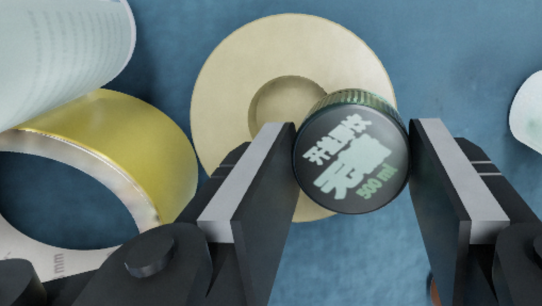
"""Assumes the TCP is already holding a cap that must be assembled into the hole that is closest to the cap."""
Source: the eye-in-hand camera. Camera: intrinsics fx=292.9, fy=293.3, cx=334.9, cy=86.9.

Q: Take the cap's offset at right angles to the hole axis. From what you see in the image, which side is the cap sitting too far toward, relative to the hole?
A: The right
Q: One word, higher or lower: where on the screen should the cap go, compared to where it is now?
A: higher
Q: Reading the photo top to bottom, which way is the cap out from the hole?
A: Toward the bottom
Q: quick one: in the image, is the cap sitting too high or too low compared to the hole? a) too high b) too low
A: b
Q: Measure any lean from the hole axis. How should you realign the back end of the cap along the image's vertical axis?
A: Tilt it up
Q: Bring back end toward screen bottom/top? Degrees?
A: Toward screen top, 9°
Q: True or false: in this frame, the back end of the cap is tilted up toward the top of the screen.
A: False
